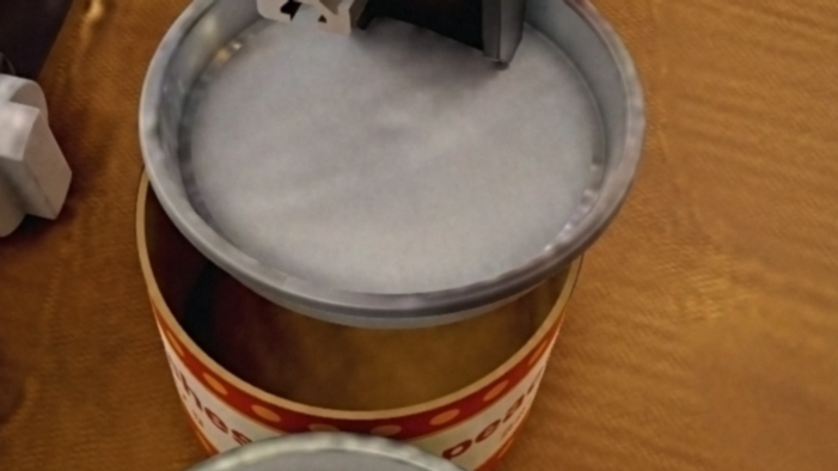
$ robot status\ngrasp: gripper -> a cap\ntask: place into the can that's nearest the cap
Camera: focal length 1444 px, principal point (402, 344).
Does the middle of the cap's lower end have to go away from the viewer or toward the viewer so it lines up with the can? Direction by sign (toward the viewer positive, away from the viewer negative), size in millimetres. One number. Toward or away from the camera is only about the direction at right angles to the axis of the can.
2.3
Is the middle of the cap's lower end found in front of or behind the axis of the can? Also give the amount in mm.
Behind, 2.3 mm
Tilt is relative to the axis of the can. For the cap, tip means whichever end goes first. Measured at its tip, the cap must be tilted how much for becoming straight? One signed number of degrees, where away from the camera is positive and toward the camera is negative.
+10°
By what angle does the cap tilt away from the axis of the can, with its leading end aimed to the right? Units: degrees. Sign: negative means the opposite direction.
1
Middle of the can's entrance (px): (362, 210)
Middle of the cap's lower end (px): (392, 147)
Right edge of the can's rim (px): (579, 218)
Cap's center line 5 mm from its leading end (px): (392, 123)
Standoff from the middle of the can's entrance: 14.0 mm
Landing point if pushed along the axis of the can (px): (389, 197)
